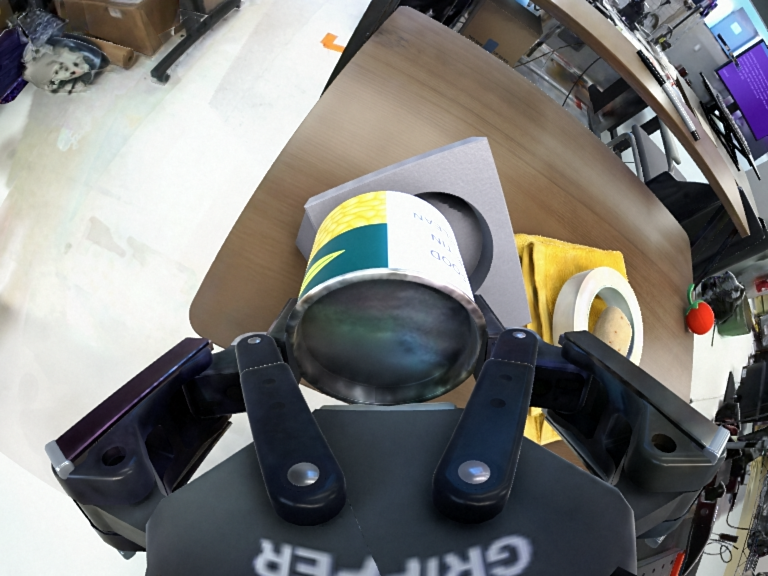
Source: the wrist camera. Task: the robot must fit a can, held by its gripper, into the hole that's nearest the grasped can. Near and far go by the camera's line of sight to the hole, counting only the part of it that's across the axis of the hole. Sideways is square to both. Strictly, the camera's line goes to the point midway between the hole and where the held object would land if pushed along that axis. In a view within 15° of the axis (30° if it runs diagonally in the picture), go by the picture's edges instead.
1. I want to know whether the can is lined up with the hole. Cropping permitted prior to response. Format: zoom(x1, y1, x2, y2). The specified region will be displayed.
zoom(240, 70, 600, 430)
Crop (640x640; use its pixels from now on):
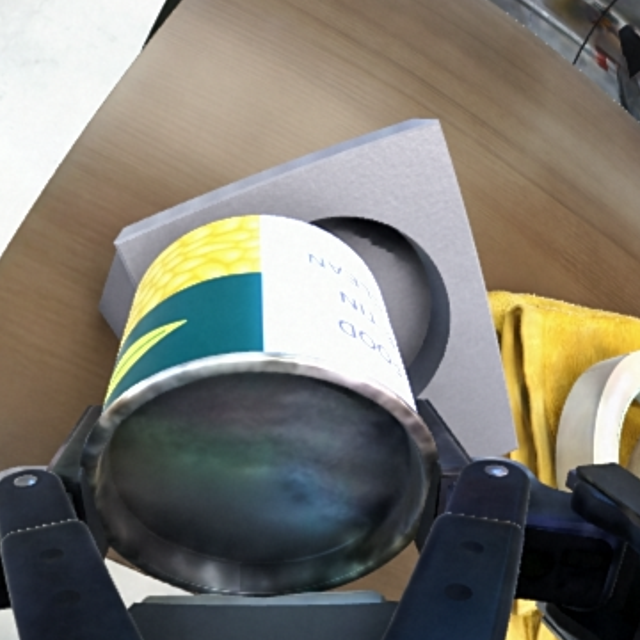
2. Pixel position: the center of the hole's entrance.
[341, 331]
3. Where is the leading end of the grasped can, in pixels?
[258, 331]
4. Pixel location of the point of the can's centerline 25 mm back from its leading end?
[258, 396]
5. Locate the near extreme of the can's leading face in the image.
[200, 226]
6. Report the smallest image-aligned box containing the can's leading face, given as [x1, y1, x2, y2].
[131, 215, 383, 425]
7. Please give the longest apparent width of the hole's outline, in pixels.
229
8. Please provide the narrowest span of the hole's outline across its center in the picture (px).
212
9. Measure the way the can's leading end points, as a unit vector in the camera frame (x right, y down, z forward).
[0.00, -0.63, 0.78]
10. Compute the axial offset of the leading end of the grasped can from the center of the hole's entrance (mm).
12.7
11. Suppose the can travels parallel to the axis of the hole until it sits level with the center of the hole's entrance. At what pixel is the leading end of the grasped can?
[254, 316]
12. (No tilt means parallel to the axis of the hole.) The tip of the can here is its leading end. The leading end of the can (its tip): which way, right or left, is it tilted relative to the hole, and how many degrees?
Right, 10°
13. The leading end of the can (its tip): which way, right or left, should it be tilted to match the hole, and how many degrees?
Left, 10°
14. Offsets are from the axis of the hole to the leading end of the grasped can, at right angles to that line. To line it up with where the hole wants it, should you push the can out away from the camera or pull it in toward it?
Push out
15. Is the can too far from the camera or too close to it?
Too close to the camera, by 14.3 mm.
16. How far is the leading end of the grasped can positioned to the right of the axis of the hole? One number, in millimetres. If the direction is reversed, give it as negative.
-20.0
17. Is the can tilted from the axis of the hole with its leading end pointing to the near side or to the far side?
near side
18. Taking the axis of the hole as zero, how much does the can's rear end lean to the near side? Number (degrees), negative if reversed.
-12
